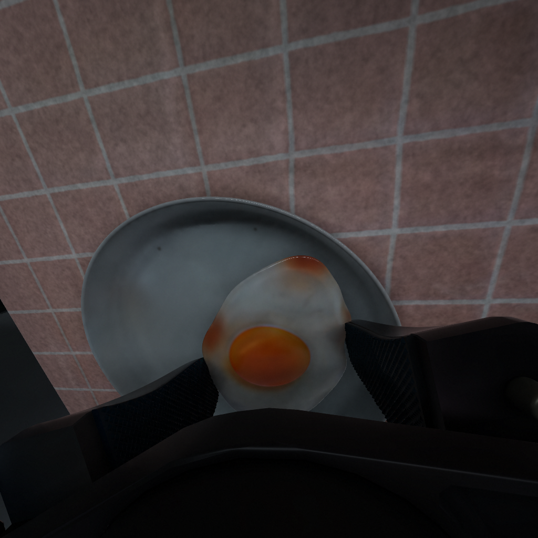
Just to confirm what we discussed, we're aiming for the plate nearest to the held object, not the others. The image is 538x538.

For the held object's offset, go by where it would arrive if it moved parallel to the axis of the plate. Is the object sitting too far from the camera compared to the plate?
No
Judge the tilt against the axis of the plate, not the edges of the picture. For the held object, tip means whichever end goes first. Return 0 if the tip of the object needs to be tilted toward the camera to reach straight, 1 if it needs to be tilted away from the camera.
0
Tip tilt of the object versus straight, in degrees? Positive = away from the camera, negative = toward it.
+4.7°
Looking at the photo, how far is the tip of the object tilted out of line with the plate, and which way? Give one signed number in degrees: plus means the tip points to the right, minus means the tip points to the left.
-12.1°
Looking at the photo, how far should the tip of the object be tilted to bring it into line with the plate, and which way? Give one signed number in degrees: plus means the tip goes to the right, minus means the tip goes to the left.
12.1°
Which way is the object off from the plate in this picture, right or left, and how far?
Right, 22.2 mm
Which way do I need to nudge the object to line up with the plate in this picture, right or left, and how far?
Left, 22.2 mm
